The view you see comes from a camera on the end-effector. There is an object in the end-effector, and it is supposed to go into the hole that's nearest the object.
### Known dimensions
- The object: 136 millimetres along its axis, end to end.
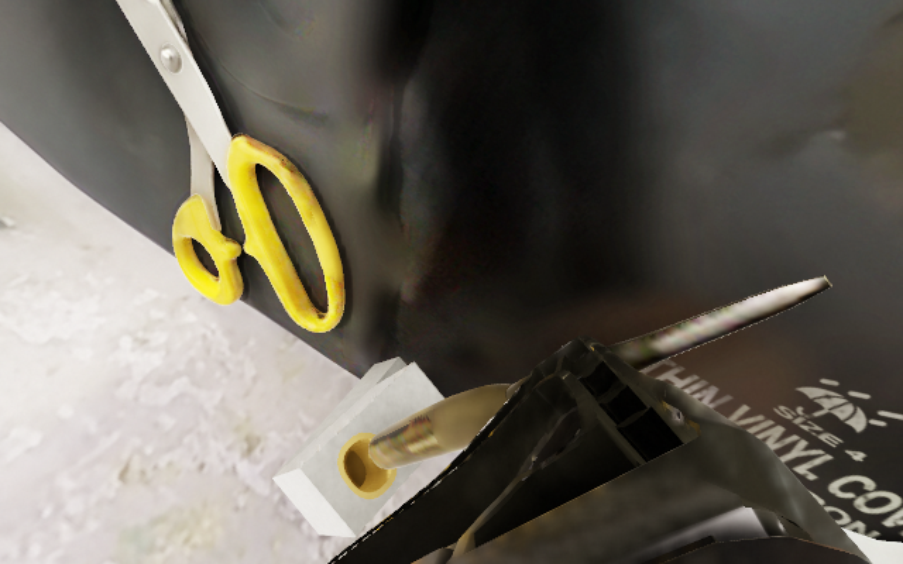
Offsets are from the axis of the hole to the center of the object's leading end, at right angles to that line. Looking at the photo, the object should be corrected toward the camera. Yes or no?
Yes
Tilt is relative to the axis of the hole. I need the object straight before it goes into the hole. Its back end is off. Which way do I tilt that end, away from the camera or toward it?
Toward the camera.
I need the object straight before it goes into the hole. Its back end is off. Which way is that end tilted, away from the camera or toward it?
Away from the camera.
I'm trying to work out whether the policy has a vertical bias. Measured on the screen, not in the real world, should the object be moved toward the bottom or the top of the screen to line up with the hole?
Bottom
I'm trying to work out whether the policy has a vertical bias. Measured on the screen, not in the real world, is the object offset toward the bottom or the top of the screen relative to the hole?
Top
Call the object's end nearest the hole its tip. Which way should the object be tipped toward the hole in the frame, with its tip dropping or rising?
rising
